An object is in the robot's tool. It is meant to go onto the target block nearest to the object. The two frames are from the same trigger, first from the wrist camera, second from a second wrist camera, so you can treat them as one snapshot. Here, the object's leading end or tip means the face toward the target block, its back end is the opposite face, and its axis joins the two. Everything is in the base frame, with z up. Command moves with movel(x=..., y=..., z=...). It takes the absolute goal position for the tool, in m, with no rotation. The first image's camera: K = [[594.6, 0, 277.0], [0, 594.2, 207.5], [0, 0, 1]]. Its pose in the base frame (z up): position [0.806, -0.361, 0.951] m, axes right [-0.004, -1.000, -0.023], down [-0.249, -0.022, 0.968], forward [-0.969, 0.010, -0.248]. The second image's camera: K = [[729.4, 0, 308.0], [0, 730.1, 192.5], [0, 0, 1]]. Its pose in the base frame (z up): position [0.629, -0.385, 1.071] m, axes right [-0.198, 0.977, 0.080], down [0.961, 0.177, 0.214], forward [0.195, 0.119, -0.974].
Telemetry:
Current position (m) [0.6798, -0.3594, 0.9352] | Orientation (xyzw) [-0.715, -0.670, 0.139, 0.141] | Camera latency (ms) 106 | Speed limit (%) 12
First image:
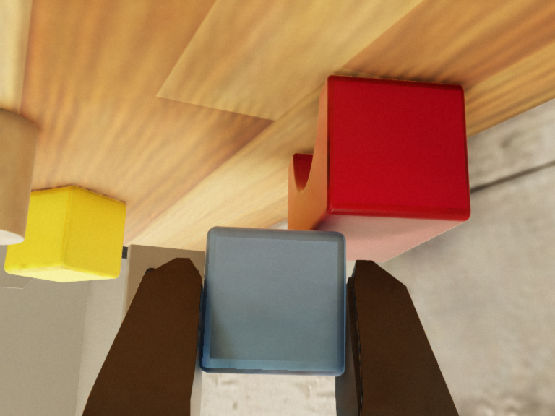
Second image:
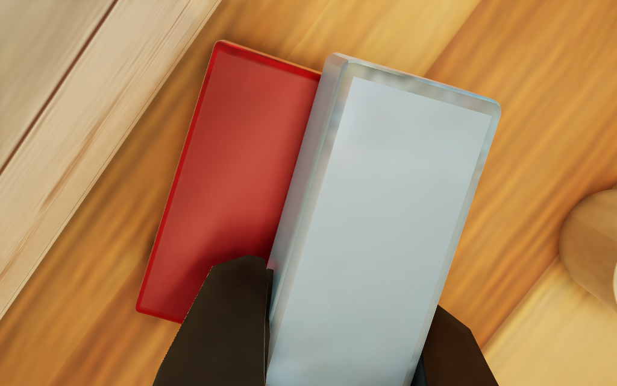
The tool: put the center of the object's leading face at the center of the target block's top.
movel(x=0.6829, y=-0.3821, z=0.9329)
